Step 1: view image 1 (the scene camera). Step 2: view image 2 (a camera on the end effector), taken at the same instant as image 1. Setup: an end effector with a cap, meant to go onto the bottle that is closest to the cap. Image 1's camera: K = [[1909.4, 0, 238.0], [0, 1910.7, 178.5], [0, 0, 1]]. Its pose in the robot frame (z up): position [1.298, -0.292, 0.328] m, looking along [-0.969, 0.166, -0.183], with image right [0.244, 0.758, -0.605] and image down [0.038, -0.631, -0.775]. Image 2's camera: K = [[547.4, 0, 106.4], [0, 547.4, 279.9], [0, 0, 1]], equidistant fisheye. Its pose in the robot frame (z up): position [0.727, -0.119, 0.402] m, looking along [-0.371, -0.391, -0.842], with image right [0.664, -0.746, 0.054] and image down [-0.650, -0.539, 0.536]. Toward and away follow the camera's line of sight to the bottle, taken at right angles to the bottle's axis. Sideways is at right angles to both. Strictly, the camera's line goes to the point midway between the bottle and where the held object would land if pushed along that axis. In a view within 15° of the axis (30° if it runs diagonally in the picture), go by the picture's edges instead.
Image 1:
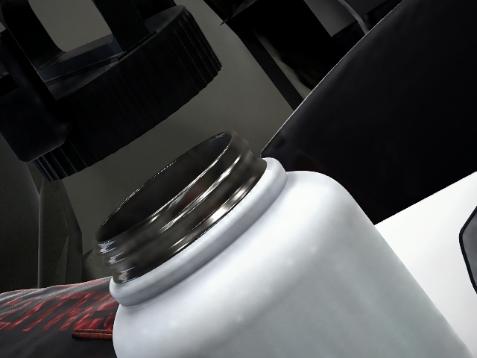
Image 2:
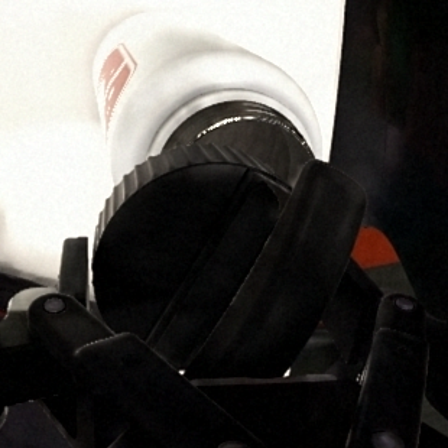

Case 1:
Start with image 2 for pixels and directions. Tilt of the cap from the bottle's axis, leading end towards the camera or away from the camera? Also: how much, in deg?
away, 5°

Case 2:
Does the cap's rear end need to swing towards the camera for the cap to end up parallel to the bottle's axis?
no

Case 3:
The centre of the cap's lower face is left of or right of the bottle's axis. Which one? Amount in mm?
left, 22 mm

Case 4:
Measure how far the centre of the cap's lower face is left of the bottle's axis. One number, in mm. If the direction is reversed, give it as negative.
22
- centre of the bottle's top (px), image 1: (162, 186)
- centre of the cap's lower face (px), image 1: (134, 122)
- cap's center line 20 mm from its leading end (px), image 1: (99, 71)
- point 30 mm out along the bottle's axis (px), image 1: (103, 111)
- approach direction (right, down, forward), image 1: [0.60, 0.78, 0.18]
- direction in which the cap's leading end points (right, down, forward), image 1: [0.54, 0.82, 0.20]
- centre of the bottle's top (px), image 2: (245, 193)
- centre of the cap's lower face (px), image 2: (198, 244)
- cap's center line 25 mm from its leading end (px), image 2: (213, 281)
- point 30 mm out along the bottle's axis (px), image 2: (271, 233)
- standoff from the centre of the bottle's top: 19 mm
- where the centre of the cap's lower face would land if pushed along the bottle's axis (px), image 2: (188, 219)
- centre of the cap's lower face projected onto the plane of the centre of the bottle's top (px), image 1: (169, 167)
